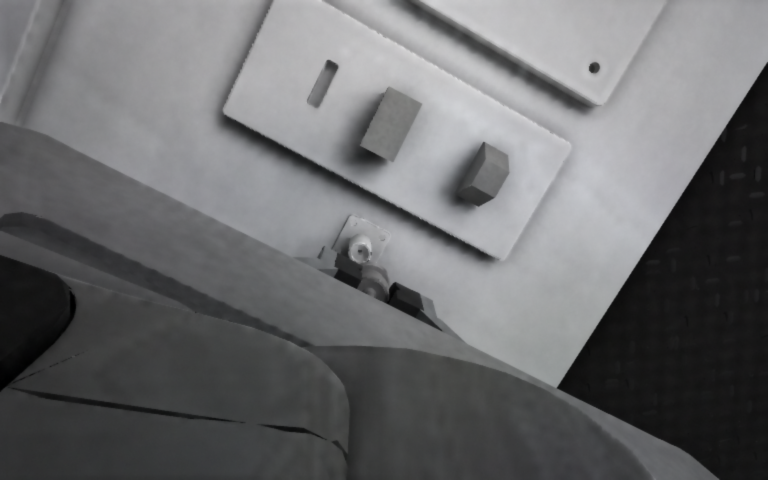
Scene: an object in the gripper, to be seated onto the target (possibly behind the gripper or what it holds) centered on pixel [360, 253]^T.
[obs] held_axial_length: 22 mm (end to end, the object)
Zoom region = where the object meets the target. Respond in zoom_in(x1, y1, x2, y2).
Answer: zoom_in(300, 230, 410, 340)
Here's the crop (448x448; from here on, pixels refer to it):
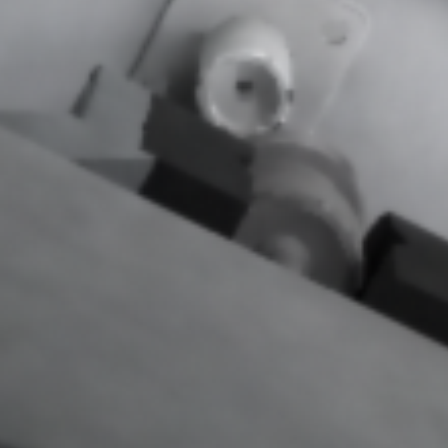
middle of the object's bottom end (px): (280, 207)
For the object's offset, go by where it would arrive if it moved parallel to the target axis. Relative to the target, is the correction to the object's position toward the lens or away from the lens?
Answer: Toward the lens
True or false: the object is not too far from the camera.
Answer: False
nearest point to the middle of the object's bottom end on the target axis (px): (244, 101)
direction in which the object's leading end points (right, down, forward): [-0.02, -0.27, 0.96]
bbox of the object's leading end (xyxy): [196, 127, 365, 286]
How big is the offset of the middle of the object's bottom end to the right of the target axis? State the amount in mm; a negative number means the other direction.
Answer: 3.2
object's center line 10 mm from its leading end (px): (280, 249)
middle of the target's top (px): (244, 97)
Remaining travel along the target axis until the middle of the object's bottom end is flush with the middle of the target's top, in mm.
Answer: Unclear from nearly end-on: roughly 0 to 17 mm. A look from the side would settle it.
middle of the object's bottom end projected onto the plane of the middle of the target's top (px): (280, 202)
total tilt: 4°
